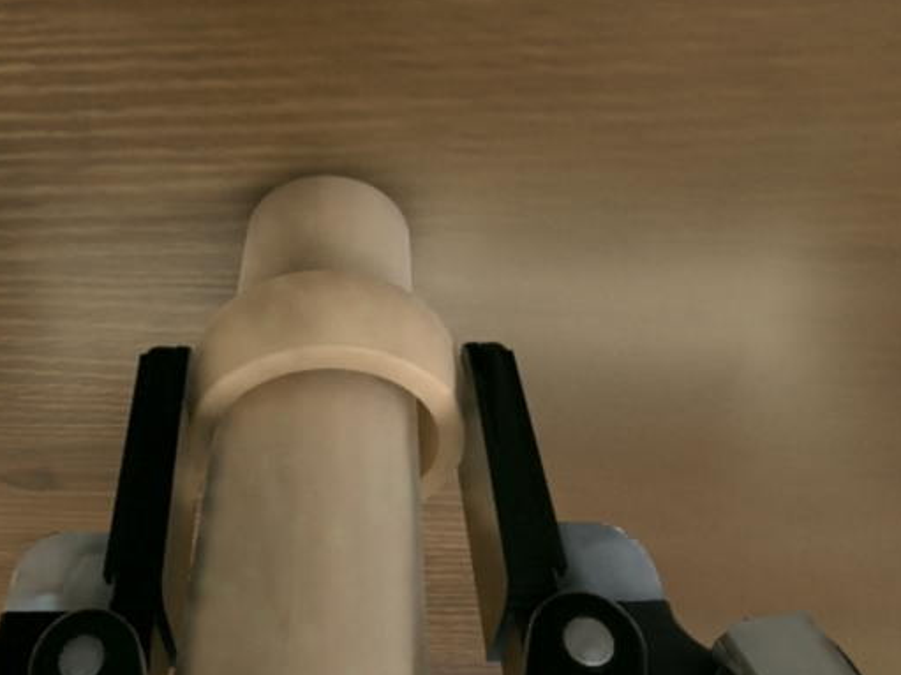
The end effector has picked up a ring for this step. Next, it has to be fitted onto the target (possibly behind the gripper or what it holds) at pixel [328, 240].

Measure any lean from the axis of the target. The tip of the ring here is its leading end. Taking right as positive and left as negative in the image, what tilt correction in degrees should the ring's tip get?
4°

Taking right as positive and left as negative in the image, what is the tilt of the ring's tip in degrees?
-4°

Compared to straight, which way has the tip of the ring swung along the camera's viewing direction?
Away from the camera
